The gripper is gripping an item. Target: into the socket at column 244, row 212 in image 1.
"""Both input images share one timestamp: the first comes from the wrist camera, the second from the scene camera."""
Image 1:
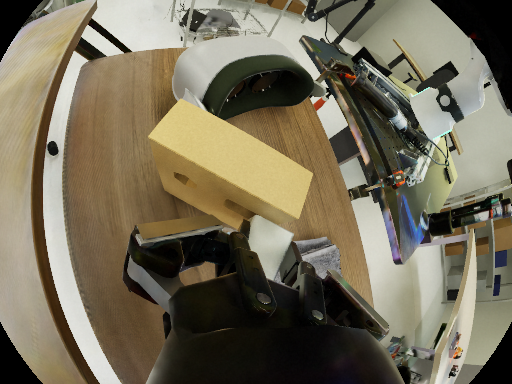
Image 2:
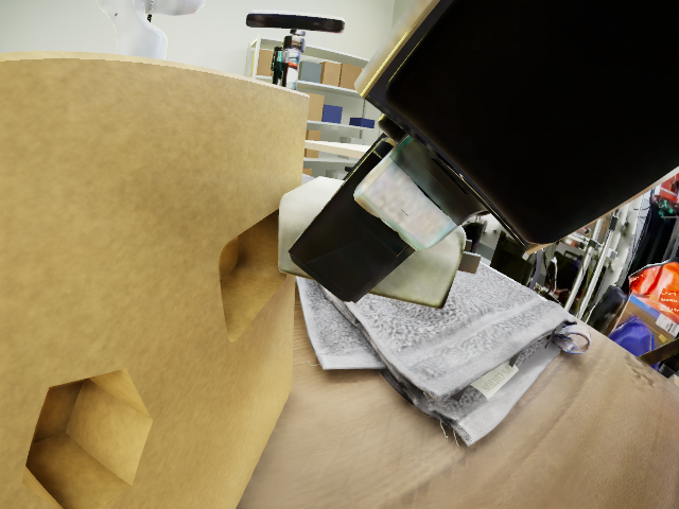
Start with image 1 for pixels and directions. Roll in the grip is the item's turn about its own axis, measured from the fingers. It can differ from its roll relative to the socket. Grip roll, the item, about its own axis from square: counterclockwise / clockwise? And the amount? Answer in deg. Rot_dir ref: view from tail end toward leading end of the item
7° clockwise
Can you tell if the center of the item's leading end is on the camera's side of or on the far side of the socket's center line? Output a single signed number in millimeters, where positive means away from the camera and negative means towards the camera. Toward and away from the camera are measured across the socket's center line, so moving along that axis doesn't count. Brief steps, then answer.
Image 1: leading end at [271, 224], socket at [244, 212]
Image 2: leading end at [297, 219], socket at [262, 266]
Let g be the gap along the axis, d the offset away from image 1's camera, and s the offset to the right in image 1
s ≈ 25.7 mm
In image 1 it looks 0.1 mm out along the axis: 0.96 g + 0.28 d - 0.02 s = 0.1
In image 2 it looks -17.2 mm across the axis (down is positive): 0.69 d - 0.72 s = -17.2
Solving: g = 0.1 mm, d = 1.9 mm
So: 1.9
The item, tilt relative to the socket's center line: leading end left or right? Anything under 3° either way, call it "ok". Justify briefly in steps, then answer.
Leading end at [271, 224]
20 mm back along its center line: [262, 246]
If it were straight, that would be at [263, 246]
The difference has a component of 0.3 px left
At about 1.19 px/mm, that's 0.3 / 1.19 = 0.3 mm
Its tail end leans asin(0.3 / 20) = 1° that way, so its leading end points right
So: ok
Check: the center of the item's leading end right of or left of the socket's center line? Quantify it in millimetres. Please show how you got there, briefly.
Leading end at [271, 224], socket at [244, 212]
Gap along the axis ≈ 0.2 mm
Pushed straight in, it lands at [271, 224]
Its miss has a component of 29.8 px right
Scale that way ≈ 1.16 px/mm
Offset = 29.8 / 1.16 = 25.7 mm
So: 25.7 mm right
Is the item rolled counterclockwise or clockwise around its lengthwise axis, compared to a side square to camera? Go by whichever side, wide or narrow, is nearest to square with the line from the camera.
clockwise
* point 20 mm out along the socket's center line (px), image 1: [234, 233]
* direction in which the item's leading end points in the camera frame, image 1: [0.39, -0.84, 0.37]
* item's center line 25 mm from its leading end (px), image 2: [373, 234]
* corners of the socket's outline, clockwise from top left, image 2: [217, 250], [292, 199], [288, 275], [228, 352]
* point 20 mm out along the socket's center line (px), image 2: [338, 282]
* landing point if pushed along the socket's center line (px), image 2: [296, 219]
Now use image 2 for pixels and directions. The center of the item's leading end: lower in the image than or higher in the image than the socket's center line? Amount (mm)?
15.1 mm higher
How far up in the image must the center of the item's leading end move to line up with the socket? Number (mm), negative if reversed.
-15.1
